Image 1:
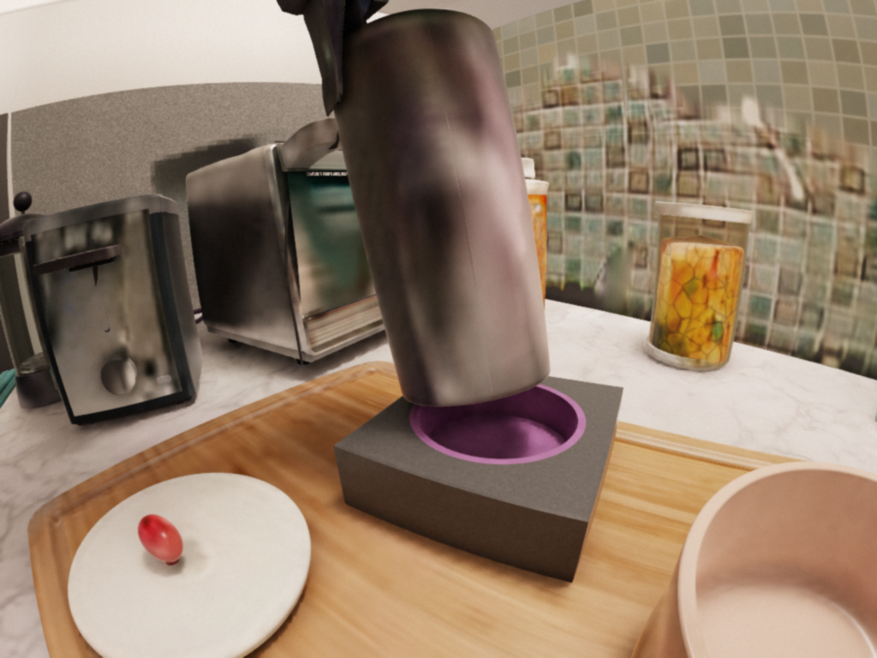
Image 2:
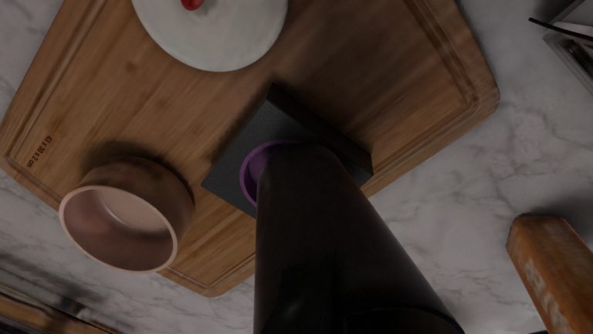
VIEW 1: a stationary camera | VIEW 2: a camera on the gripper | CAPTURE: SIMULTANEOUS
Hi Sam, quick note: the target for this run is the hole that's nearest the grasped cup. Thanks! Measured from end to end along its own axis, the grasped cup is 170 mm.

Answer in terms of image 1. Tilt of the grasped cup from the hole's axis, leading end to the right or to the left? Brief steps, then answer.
Leading end at [476, 384]
50 mm back along its center line: [457, 281]
If it were straight, that would be at [475, 282]
The difference has a component of 18.9 px to the left
At about 2.18 px/mm, that's 18.9 / 2.18 = 8.7 mm
Its tail end leans asin(8.7 / 50) = 10° that way, so its leading end points to the right
Answer: right
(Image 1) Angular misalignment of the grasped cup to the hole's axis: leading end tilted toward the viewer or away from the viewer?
toward
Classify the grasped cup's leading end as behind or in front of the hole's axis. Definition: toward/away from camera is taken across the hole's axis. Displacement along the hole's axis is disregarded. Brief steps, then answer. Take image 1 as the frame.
Image 1: leading end at [476, 384], hole at [497, 413]
Image 2: leading end at [300, 182], hole at [286, 181]
Let g be the gap along the axis, d the offset away from image 1's camera, and s the offset to the right in image 1
s ≈ -10.2 mm
In image 1 it looks 13.7 mm out along the axis: 0.87 g + 0.49 d + 0.01 s = 13.7
In image 2 it looks 11.5 mm across the axis (right is positive): 1.0 d - 0.06 s = 11.5
Solving: g = 9.7 mm, d = 10.9 mm
Answer: behind
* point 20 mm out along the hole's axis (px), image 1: [498, 374]
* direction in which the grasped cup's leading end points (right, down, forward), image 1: [0.18, 0.98, 0.08]
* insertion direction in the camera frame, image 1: [0.04, 0.95, 0.30]
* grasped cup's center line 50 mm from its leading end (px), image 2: [311, 217]
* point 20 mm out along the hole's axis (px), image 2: [283, 195]
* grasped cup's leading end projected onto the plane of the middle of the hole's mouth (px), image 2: [301, 175]
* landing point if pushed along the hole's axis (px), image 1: [476, 402]
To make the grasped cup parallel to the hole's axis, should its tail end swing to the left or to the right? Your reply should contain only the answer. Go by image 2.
left
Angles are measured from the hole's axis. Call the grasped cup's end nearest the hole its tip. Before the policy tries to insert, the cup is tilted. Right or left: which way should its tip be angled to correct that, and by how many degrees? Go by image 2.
Right, 12 degrees
